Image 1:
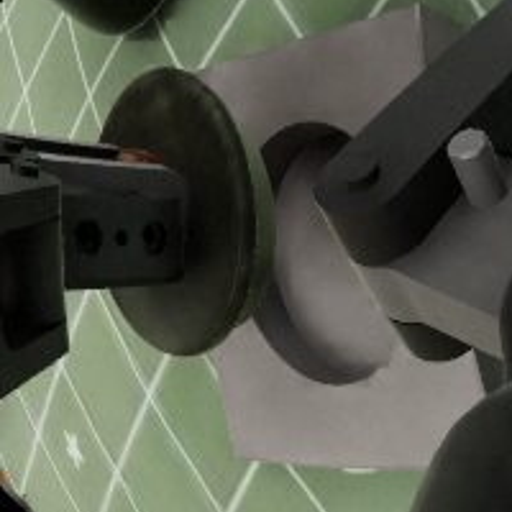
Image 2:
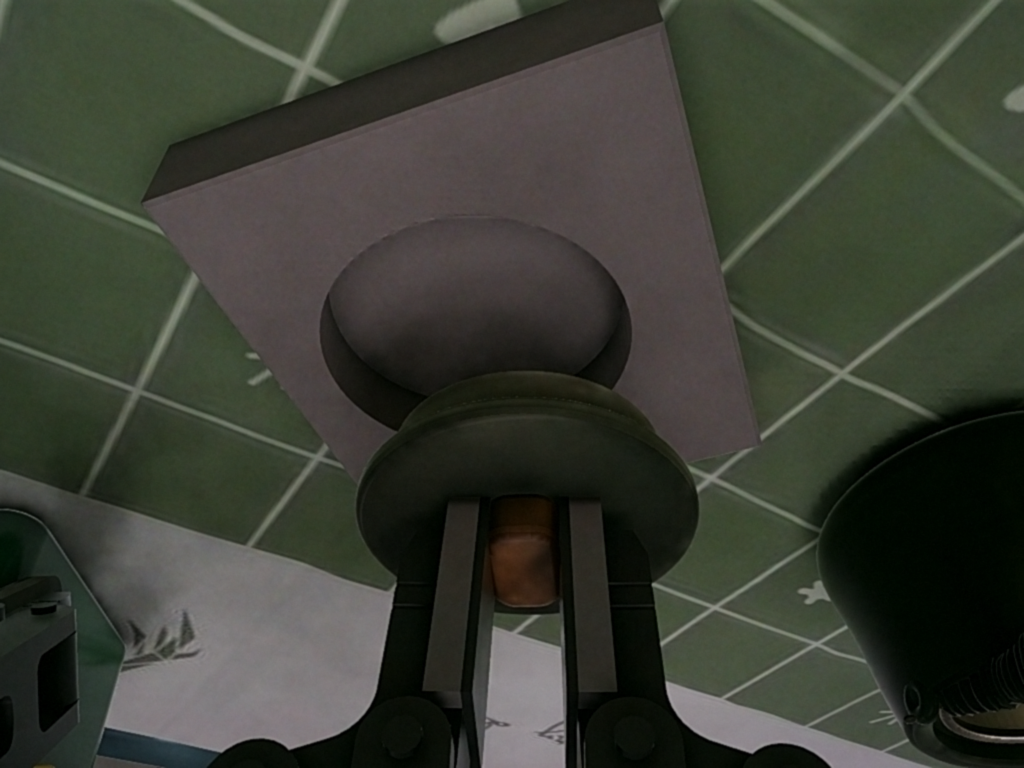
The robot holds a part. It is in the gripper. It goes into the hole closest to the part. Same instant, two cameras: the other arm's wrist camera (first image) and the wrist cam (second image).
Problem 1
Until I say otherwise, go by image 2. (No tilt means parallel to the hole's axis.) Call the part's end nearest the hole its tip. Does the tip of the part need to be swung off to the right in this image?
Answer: No.

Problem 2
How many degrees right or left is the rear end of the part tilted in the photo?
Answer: 2° left.

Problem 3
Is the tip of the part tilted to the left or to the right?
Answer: The tip is tilted to the right.

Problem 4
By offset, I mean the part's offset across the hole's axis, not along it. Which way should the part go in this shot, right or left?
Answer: It should go left.

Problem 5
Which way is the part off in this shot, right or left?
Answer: It's off to the right.

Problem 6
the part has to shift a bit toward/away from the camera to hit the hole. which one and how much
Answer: toward, 4 mm
